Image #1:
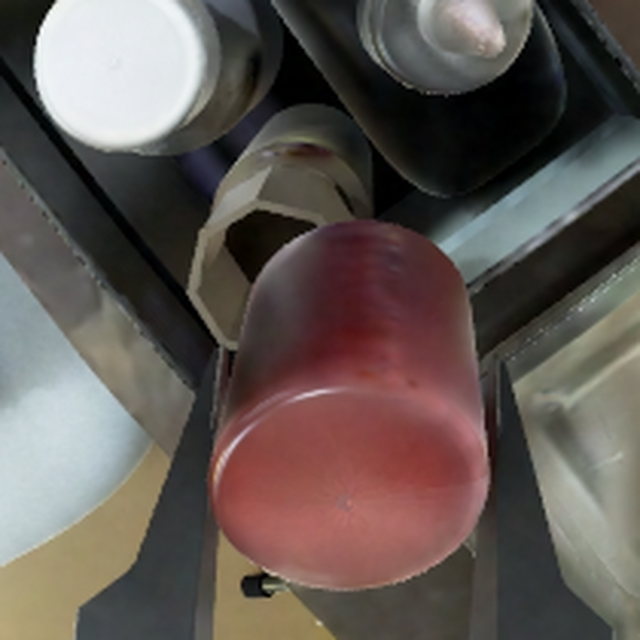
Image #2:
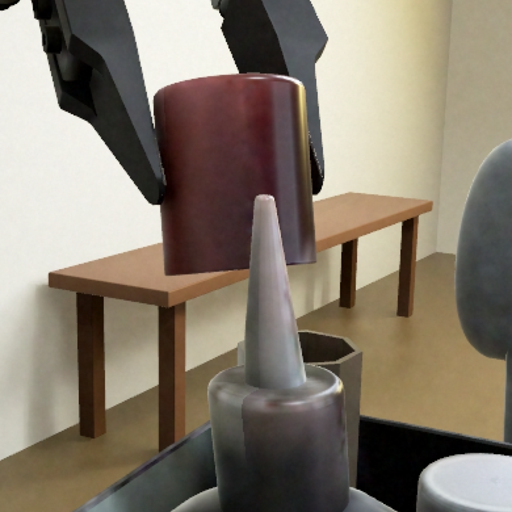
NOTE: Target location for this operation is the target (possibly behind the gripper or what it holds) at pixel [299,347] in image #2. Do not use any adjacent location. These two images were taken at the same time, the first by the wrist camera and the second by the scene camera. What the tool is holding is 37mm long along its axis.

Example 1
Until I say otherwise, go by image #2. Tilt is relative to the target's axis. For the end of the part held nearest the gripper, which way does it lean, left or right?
left
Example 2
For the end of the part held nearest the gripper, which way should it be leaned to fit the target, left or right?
right
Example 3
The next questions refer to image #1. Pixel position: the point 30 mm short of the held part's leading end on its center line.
(357, 460)
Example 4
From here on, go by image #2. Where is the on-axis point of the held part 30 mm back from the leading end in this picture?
(228, 120)
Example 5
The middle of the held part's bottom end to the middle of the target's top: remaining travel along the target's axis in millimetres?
17.7 mm
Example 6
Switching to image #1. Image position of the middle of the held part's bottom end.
(358, 320)
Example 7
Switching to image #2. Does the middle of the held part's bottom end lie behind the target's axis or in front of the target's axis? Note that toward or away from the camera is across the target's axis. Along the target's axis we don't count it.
in front
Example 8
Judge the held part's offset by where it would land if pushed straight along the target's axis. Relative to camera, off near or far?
Near
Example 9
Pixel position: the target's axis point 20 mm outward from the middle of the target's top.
(302, 254)
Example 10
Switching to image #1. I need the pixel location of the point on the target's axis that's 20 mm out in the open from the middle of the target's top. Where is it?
(257, 321)
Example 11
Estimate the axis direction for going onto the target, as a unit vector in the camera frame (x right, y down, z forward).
[0.07, -0.17, 0.98]
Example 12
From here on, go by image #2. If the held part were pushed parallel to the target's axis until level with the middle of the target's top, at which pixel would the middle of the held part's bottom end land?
(240, 354)
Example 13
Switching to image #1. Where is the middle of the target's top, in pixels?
(270, 281)
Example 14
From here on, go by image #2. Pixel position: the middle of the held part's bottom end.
(241, 269)
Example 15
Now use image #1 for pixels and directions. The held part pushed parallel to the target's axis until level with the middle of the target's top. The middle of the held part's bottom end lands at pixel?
(358, 284)
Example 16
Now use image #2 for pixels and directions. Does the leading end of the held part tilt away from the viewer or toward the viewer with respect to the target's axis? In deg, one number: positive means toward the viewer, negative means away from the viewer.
12.3
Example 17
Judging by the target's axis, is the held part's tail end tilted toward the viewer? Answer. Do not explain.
no
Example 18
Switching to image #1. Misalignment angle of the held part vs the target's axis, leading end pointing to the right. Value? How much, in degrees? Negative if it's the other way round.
-2.6
